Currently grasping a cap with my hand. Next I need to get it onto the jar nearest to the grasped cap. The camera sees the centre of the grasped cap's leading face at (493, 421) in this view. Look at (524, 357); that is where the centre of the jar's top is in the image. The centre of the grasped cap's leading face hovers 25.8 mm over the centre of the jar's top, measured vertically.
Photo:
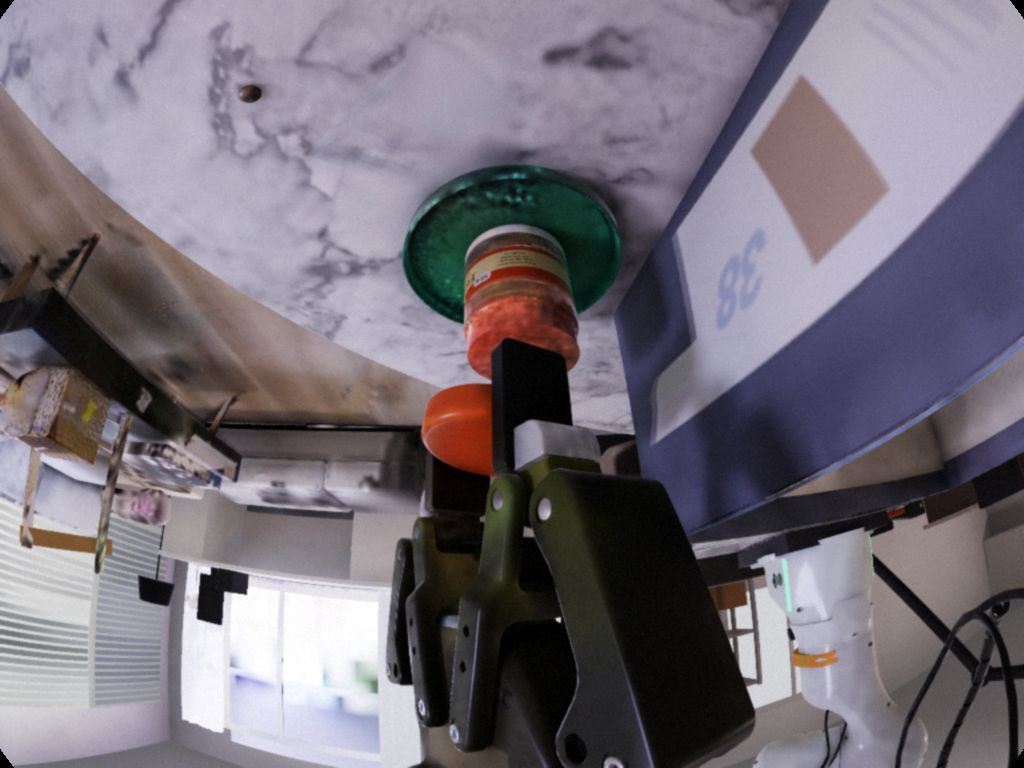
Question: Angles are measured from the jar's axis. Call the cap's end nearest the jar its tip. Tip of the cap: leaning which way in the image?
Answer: Right
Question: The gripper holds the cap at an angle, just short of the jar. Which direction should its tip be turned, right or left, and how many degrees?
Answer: Left, 7 degrees
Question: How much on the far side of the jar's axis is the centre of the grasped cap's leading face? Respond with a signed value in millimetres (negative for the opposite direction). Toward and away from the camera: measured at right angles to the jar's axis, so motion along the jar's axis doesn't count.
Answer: -3.4
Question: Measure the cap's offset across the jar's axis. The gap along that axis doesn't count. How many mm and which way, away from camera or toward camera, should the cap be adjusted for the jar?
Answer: 3.4 mm away from the camera.
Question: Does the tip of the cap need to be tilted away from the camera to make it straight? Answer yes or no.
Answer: no
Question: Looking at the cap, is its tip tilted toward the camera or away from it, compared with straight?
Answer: away
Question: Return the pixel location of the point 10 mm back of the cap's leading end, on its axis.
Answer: (489, 450)
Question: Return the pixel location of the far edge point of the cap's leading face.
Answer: (496, 451)
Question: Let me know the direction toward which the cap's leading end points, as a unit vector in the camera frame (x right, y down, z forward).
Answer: [0.10, -0.82, 0.56]
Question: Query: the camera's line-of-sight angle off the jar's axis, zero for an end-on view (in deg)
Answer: 57°
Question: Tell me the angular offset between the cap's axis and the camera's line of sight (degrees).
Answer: 61°
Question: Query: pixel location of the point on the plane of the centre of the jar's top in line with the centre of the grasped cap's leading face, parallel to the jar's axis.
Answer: (492, 353)
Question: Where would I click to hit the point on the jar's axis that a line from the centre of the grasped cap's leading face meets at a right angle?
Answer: (527, 425)
